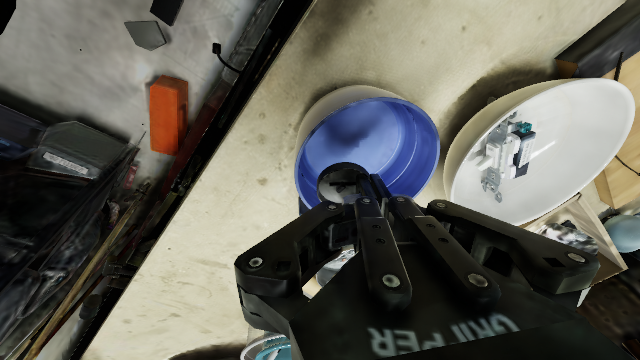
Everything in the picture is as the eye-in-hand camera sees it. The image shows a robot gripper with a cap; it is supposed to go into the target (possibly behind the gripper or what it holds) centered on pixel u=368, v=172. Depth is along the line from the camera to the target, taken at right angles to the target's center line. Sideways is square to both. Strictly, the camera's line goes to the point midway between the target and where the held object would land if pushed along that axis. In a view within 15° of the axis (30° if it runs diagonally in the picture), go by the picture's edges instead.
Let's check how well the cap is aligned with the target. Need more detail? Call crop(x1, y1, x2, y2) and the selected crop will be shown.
crop(190, 0, 490, 300)
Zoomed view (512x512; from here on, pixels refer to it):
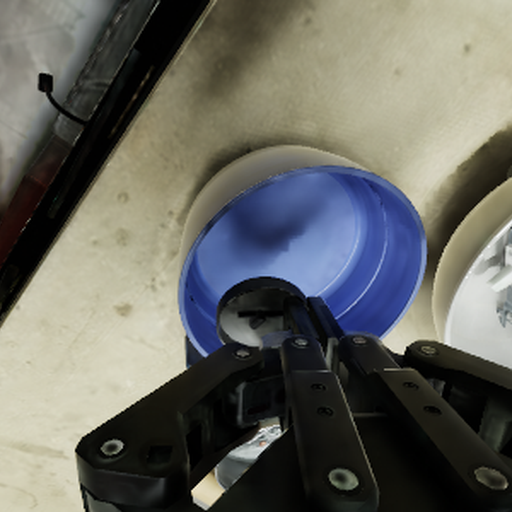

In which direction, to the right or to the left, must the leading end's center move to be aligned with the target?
right

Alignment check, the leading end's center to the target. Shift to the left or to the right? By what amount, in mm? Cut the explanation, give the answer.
19.5 mm right
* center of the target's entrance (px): (304, 293)
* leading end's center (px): (262, 313)
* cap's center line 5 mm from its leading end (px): (263, 321)
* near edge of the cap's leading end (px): (244, 279)
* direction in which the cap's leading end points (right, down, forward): [-0.01, -0.64, 0.77]
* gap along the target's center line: 5.6 mm
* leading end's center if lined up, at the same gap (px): (308, 301)
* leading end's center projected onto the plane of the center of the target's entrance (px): (259, 305)
